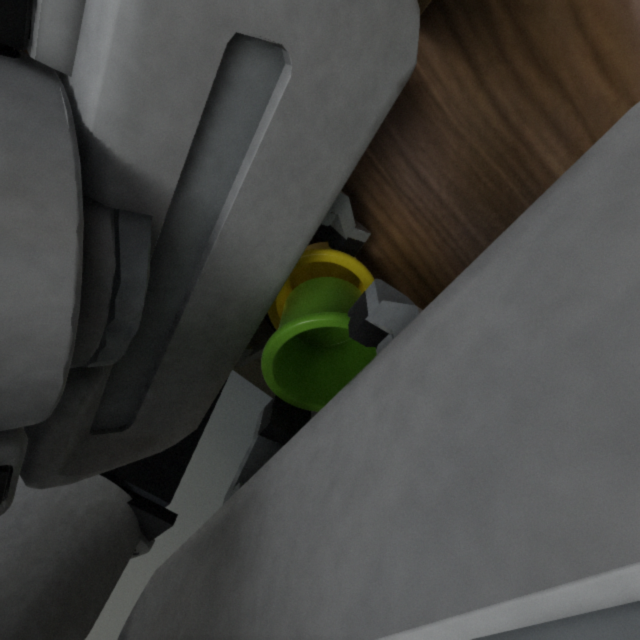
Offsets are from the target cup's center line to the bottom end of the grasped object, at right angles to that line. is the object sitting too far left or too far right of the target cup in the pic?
too far right
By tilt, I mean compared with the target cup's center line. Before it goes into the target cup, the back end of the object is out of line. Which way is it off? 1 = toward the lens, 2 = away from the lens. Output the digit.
2
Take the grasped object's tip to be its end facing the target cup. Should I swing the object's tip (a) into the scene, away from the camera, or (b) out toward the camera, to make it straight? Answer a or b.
a
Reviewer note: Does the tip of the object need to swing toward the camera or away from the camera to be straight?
The tip needs to swing 6.9° away from the camera.
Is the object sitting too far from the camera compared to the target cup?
Yes
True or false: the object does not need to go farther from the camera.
True
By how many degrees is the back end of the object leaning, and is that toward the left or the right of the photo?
4.1°, toward the right.
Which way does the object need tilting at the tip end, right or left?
Right
